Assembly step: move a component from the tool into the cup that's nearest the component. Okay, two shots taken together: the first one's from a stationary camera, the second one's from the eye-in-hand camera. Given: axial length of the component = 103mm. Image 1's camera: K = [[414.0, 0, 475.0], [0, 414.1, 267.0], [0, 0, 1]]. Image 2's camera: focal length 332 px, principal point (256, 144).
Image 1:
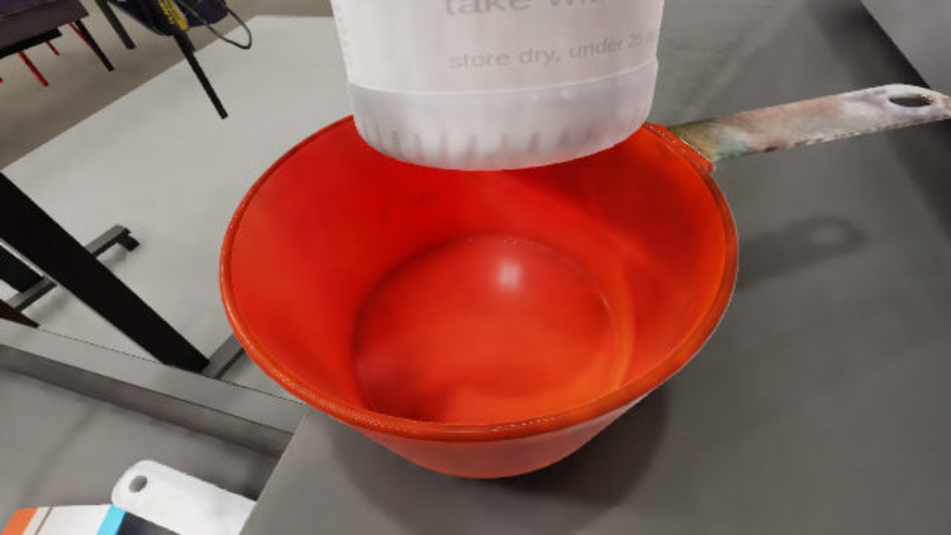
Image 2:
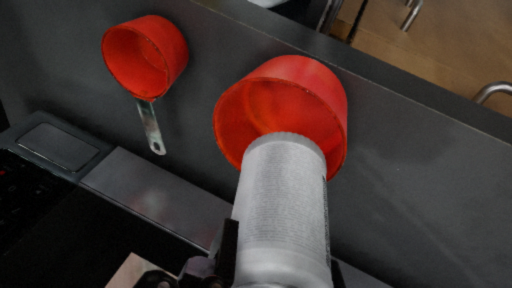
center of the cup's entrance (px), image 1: (471, 197)
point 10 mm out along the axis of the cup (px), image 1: (467, 153)
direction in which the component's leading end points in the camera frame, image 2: [0.12, -0.64, 0.76]
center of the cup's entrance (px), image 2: (275, 141)
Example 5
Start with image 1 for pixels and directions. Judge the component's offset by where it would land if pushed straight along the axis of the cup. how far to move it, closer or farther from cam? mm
closer, 9.4 mm
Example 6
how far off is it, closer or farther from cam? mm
farther, 9.4 mm
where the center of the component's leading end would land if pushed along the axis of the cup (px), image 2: (288, 151)
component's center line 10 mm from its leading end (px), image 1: (497, 67)
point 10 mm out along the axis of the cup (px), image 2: (270, 150)
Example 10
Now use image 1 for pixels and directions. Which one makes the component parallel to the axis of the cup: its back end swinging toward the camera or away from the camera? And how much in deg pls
14° toward
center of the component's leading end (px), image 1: (499, 124)
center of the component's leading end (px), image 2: (284, 161)
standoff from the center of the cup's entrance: 9.7 mm
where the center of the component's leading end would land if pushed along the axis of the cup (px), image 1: (501, 166)
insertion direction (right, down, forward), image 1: [0.07, 0.66, 0.75]
